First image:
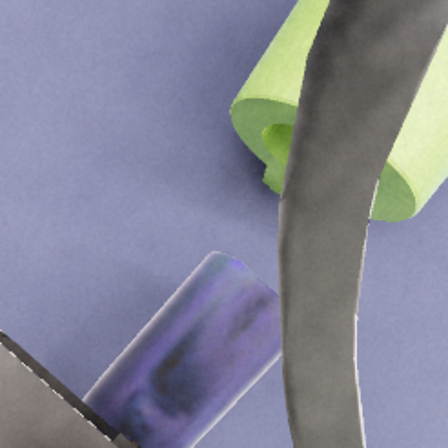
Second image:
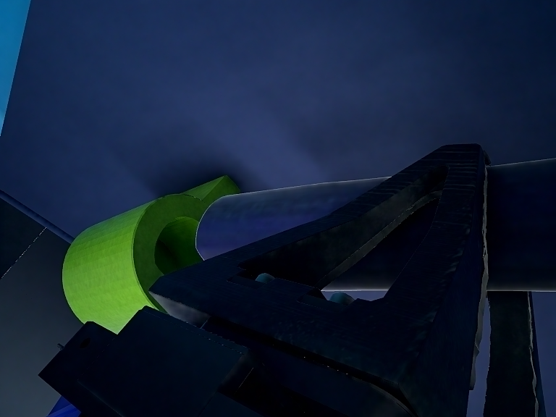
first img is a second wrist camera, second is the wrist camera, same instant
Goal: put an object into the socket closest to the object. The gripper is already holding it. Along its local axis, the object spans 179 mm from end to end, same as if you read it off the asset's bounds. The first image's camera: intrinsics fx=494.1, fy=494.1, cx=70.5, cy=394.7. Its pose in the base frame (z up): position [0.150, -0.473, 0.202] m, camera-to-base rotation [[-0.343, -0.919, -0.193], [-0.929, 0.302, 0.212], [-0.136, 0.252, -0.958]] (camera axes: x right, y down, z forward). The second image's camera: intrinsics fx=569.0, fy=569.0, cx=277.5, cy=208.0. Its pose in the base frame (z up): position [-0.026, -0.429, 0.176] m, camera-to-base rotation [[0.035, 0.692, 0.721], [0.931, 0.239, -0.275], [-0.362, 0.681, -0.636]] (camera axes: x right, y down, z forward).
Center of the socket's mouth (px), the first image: (316, 164)
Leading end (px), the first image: (257, 289)
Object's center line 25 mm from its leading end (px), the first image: (193, 358)
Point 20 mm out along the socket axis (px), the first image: (268, 231)
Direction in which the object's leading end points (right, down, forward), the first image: [0.65, -0.74, -0.19]
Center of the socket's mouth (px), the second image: (189, 257)
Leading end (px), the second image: (229, 241)
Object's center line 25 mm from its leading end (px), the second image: (280, 239)
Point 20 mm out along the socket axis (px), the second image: (220, 248)
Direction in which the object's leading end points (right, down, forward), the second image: [-0.75, 0.07, 0.65]
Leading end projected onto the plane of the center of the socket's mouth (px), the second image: (172, 258)
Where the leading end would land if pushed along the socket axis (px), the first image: (344, 172)

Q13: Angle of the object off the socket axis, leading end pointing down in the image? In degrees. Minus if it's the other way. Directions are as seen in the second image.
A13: -9

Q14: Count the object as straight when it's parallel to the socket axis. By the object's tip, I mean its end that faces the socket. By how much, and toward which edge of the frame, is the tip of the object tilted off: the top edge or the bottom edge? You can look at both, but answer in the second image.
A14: 9° toward the top edge

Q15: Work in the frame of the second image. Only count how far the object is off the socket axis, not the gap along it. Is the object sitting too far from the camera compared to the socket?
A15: No

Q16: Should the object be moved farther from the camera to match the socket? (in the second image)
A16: Yes

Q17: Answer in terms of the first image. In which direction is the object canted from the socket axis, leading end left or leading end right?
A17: Right

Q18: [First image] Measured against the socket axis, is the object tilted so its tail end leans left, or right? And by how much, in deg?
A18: 6 degrees left
